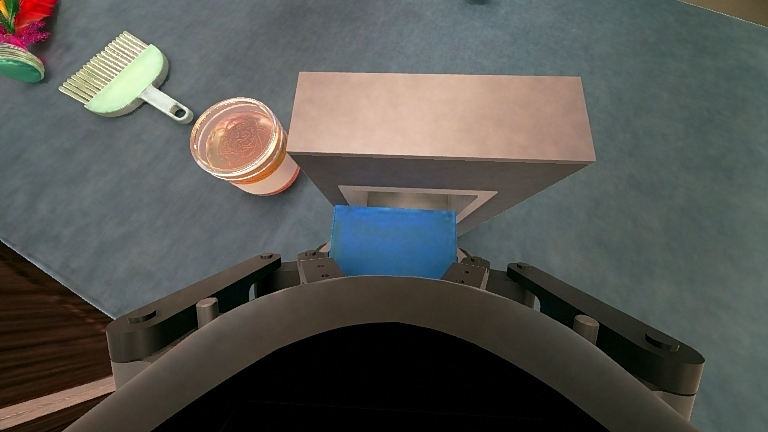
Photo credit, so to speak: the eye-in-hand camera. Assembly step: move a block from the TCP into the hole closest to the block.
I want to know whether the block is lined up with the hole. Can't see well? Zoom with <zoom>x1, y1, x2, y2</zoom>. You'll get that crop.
<zoom>260, 0, 610, 350</zoom>
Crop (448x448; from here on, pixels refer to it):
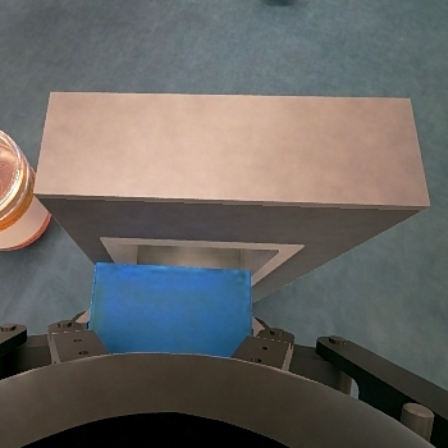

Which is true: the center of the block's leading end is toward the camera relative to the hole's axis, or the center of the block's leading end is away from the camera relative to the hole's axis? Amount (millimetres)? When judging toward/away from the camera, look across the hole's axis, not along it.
Hard to tell from this view: probably between 12.0 mm toward and 1.0 mm toward. A closer look or another angle would help.

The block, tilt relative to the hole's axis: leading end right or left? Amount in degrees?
0.4° right
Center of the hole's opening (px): (192, 268)
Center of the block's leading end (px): (171, 284)
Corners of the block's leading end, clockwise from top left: (95, 262), (251, 270), (221, 299), (118, 293)
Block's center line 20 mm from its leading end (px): (169, 324)
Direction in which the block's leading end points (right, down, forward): [0.06, -0.96, 0.26]
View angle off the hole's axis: 74.3°
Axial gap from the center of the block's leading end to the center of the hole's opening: 9.9 mm
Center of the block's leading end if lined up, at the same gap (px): (192, 287)
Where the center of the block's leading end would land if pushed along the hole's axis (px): (171, 265)
